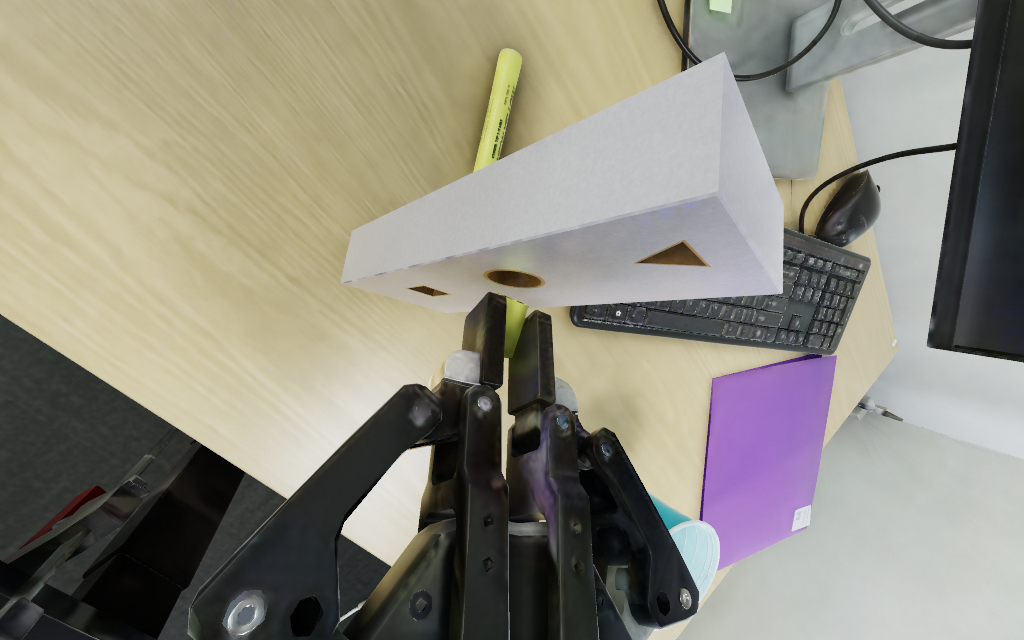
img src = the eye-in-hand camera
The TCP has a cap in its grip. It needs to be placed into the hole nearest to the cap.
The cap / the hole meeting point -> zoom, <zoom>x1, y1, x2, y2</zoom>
<zoom>450, 250, 560, 360</zoom>
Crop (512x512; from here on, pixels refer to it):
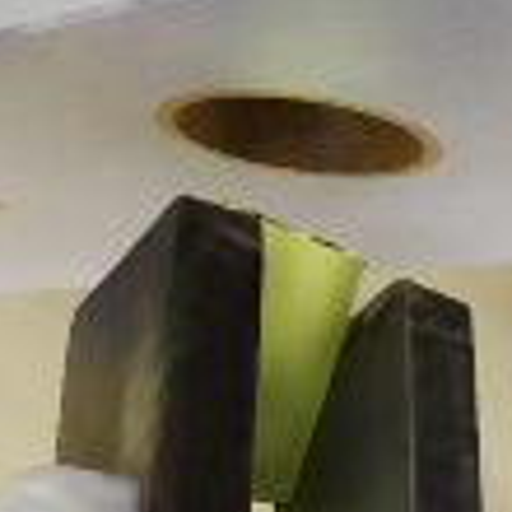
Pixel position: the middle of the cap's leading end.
[290, 228]
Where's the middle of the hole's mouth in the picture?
[299, 137]
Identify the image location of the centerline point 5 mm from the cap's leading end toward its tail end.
[269, 281]
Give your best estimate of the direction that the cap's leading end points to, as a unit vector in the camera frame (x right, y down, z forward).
[0.37, -0.92, -0.10]
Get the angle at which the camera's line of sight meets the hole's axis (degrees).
74 degrees
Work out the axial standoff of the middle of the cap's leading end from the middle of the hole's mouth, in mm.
7.0 mm
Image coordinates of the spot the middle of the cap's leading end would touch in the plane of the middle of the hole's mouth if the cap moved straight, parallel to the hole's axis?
[301, 151]
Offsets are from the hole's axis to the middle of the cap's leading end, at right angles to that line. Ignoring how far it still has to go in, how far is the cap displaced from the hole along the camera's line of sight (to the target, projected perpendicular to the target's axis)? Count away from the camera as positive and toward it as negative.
+4.3 mm
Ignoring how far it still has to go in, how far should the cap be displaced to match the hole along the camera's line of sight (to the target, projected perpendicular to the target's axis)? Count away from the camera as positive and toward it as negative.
-4.3 mm
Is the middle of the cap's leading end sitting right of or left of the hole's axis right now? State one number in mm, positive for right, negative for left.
0.3
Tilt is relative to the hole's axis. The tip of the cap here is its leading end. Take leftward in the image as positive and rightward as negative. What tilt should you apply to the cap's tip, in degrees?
14°
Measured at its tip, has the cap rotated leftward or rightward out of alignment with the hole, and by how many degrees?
Rightward, 14°
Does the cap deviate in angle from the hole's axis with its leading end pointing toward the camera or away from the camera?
Toward
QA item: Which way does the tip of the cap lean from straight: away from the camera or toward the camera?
The tip leans 15° toward the camera.
